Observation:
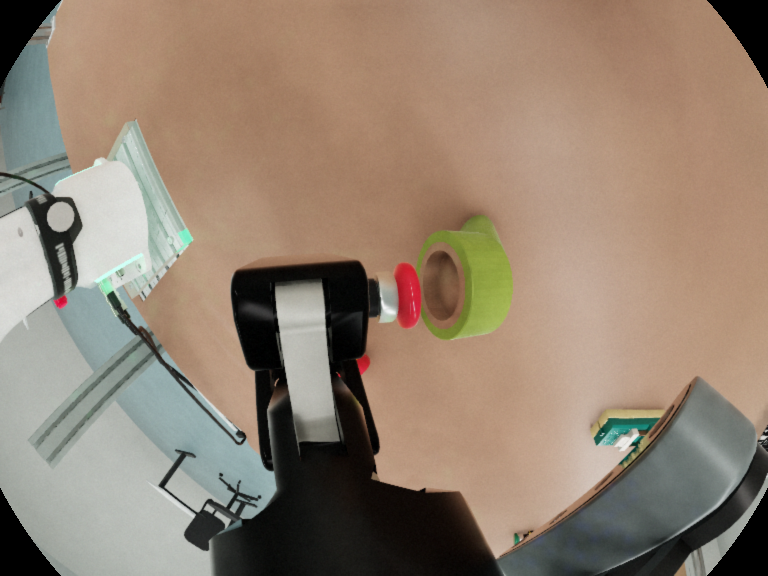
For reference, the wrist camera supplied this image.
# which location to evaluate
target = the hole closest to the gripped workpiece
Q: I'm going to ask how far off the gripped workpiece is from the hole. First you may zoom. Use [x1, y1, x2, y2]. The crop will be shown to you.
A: [370, 200, 550, 380]
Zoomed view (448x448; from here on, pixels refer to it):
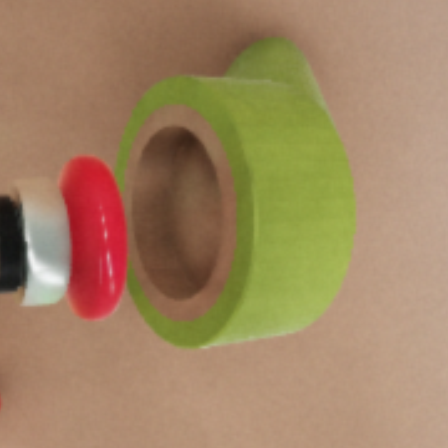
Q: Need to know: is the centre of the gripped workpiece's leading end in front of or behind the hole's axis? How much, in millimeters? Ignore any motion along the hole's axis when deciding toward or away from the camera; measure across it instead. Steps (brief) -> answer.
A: Leading end at (107, 236), hole at (172, 213)
Gap along the axis ≈ 17.1 mm
Pushed straight in, it lands at (167, 232)
Its miss has a component of 6.2 px away from the viewer
Scale that way ≈ 2.03 px/mm
Offset = 6.2 / 2.03 = 3.1 mm
=> Behind, 3.1 mm
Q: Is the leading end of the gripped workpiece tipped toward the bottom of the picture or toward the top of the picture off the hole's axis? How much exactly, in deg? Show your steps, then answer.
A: Leading end at (107, 236)
20 mm back along its center line: (26, 242)
If it were straight, that would be at (29, 241)
The difference has a component of 0.7 px toward the bottom of the picture
At about 4.26 px/mm, that's 0.7 / 4.26 = 0.2 mm
Its rear end leans asin(0.2 / 20) = 1° that way, so its leading end points toward the top of the picture
=> Up, 1°
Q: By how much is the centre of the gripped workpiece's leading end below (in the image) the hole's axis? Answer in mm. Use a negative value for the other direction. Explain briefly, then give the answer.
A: Leading end at (107, 236), hole at (172, 213)
Gap along the axis ≈ 17.1 mm
Pushed straight in, it lands at (167, 232)
Its miss has a component of 19.4 px toward the bottom of the picture
Scale that way ≈ 3.98 px/mm
Offset = 19.4 / 3.98 = 4.9 mm
=> 4.9
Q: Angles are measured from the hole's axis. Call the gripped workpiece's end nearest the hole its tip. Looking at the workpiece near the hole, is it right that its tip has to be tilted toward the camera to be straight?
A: No
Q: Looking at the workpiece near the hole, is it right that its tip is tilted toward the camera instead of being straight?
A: Yes
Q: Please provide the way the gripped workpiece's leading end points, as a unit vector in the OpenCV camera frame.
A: [0.97, -0.06, 0.22]
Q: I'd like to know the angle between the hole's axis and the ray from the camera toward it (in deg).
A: 59°
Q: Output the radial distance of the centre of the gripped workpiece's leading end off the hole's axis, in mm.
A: 5.7 mm
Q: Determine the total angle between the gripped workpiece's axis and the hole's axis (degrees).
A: 8°
